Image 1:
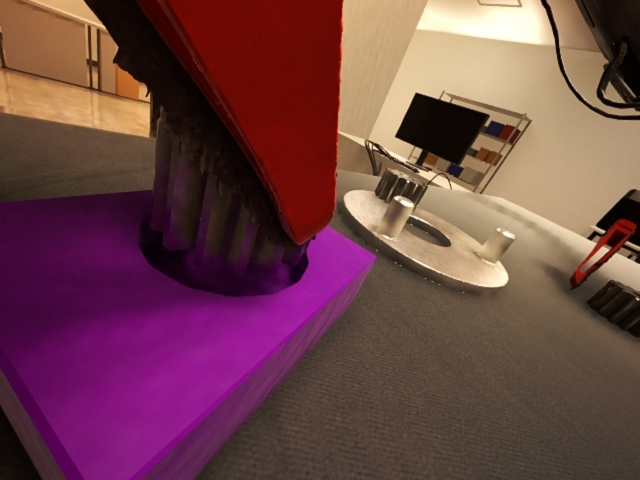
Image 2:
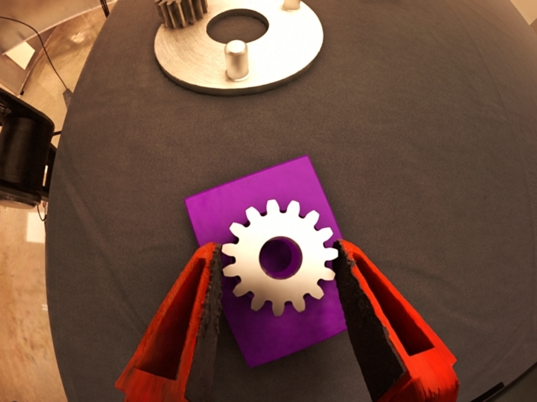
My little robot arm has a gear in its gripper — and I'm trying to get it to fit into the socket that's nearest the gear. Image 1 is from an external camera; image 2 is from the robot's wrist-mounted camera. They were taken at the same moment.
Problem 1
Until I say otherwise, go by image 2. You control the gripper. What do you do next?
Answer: Shift the gear 2 mm right. Then guide it straight in.
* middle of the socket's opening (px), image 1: (233, 239)
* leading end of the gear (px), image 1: (236, 228)
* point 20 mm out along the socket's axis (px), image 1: (248, 174)
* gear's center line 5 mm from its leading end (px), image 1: (240, 213)
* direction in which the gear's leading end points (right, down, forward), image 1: [-0.35, 0.82, 0.45]
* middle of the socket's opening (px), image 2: (278, 258)
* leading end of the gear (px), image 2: (275, 256)
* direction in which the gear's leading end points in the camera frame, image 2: [-0.05, 0.20, 0.98]
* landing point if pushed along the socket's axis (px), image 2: (275, 255)
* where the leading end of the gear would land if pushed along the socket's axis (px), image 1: (234, 235)

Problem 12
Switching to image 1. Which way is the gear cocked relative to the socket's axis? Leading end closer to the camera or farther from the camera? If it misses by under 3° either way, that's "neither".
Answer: neither
